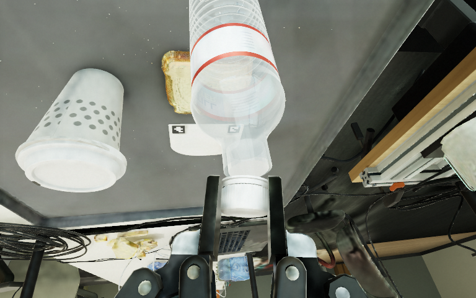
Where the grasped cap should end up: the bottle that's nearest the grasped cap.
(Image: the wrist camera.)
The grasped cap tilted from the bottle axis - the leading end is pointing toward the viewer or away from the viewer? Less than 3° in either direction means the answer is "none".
toward
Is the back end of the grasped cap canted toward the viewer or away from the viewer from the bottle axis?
away
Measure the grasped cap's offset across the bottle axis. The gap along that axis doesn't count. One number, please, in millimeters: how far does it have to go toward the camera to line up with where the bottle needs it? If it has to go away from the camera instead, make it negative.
+3.1 mm
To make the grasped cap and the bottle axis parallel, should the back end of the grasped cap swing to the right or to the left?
right
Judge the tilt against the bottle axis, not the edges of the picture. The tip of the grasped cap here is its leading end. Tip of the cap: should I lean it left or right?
Left.
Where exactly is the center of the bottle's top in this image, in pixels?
[249, 170]
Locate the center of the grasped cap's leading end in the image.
[245, 182]
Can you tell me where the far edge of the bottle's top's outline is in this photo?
[250, 179]
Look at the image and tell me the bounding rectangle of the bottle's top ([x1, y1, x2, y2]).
[228, 160, 269, 180]
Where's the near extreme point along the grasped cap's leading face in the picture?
[243, 174]
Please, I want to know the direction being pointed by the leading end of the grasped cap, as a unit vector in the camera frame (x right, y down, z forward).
[0.05, -0.90, 0.43]
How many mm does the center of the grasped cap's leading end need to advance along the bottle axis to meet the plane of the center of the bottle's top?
5.2 mm
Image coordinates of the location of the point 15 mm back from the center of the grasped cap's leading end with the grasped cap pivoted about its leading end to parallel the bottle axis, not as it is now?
[249, 209]
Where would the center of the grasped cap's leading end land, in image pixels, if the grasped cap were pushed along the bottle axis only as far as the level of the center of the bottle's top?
[244, 174]
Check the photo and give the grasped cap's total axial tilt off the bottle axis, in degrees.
12°
